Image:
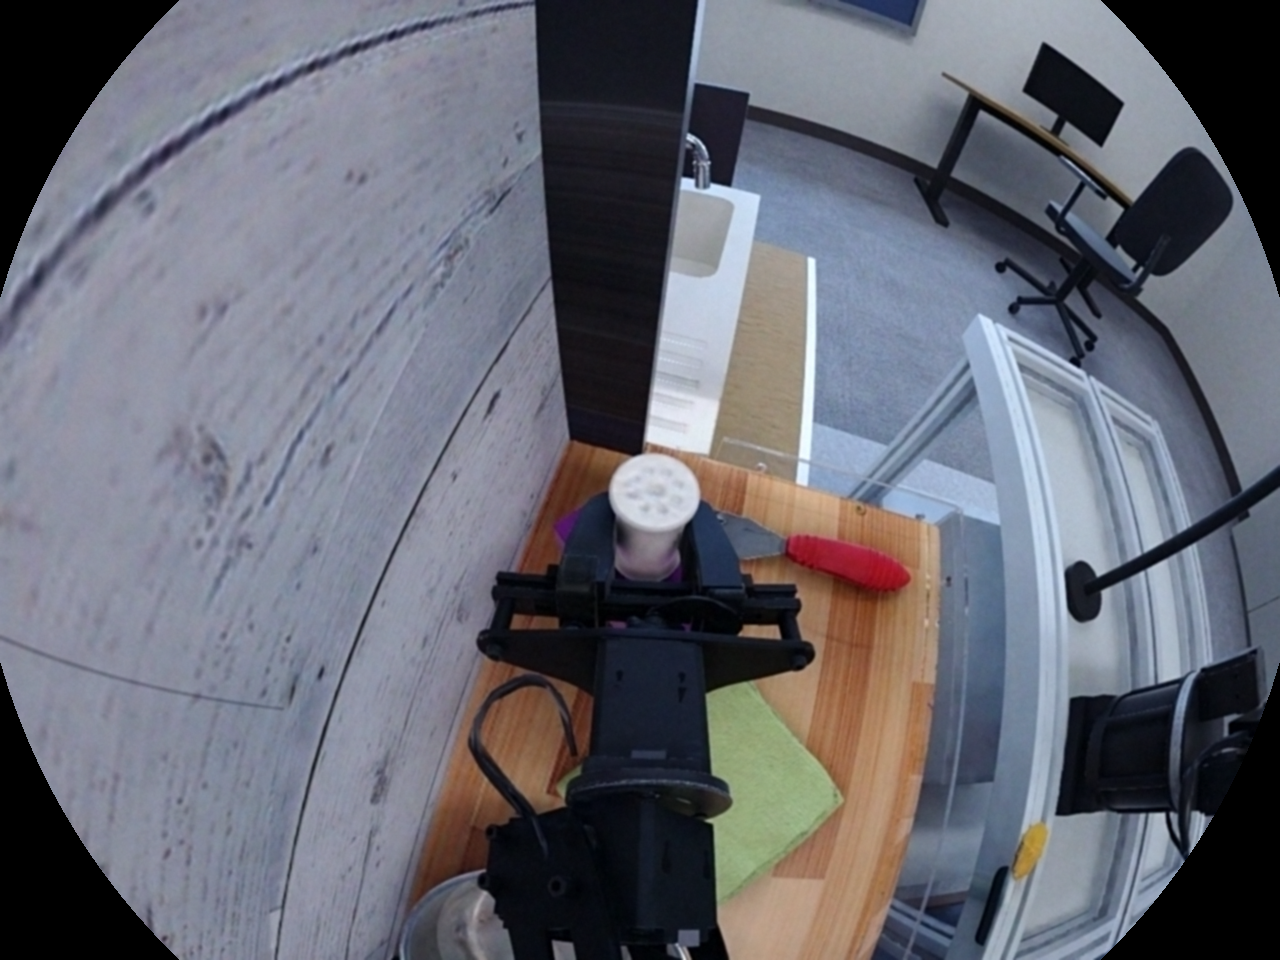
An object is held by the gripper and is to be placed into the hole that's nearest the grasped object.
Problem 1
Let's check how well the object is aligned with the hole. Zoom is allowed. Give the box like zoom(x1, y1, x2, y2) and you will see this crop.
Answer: zoom(570, 450, 750, 630)
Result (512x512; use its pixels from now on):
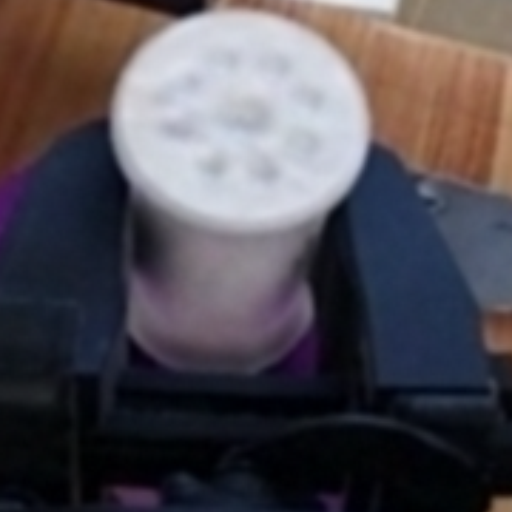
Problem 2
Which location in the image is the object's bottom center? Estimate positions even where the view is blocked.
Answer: x=215, y=285
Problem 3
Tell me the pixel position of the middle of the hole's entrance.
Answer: x=217, y=278
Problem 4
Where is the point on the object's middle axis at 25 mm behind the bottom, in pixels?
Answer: x=227, y=211
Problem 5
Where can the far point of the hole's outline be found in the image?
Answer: x=238, y=182
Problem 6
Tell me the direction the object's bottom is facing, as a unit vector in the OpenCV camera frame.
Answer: [-0.05, 0.53, 0.85]
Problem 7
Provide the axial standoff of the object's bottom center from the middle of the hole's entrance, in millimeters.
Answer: 3 mm
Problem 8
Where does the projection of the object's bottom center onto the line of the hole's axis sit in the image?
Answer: x=218, y=271
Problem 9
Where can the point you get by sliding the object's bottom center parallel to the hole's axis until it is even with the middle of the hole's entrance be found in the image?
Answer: x=214, y=292
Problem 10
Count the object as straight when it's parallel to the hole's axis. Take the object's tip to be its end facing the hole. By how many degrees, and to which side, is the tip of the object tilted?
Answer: 2° to the right
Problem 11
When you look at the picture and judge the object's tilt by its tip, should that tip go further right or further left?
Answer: The tip should go further left.
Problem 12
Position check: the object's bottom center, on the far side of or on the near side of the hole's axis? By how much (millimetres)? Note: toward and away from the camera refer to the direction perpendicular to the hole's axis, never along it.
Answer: Near side, 2 mm
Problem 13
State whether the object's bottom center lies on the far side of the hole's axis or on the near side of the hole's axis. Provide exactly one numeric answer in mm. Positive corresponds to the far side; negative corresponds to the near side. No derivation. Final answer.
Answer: -2
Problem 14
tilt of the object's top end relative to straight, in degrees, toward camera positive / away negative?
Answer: -4°
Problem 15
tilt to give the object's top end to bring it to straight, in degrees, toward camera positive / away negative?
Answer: +4°
